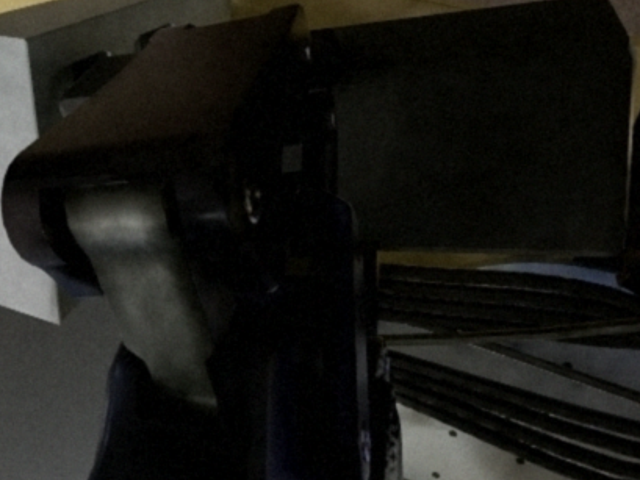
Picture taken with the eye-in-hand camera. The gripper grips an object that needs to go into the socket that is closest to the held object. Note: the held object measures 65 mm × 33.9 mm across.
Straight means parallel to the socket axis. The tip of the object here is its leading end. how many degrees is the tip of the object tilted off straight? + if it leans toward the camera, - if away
-5°

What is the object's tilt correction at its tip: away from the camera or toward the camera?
The tip needs 5° toward the camera.

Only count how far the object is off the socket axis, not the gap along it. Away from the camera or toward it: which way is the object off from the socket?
toward

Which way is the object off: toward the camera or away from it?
Toward the camera, 5 mm.

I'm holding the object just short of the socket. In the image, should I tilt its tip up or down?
Up

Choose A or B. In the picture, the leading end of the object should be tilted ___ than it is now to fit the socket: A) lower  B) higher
B

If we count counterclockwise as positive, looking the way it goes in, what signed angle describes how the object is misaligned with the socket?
12°

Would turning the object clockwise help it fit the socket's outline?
Yes.

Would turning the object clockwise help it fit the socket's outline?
Yes.
